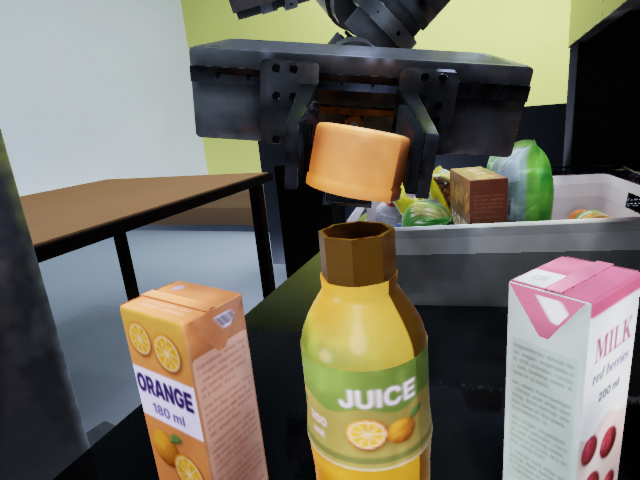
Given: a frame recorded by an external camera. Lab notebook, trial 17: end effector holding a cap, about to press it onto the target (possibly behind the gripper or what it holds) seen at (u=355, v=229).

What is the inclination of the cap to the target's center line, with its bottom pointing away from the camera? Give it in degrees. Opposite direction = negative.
1
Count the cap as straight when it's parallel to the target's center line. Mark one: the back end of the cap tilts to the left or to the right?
right
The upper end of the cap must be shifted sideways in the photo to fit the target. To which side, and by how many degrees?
Left, 14°
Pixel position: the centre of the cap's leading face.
[352, 188]
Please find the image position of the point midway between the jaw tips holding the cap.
[358, 161]
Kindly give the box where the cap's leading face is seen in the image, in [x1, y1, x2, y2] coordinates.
[306, 177, 399, 201]
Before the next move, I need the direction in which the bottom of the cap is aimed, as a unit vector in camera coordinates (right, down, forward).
[-0.16, 0.94, 0.30]
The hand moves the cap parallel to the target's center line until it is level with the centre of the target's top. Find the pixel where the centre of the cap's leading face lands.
[355, 229]
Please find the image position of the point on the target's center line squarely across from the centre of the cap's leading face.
[352, 188]
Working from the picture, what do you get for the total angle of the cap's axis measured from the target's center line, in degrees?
15°
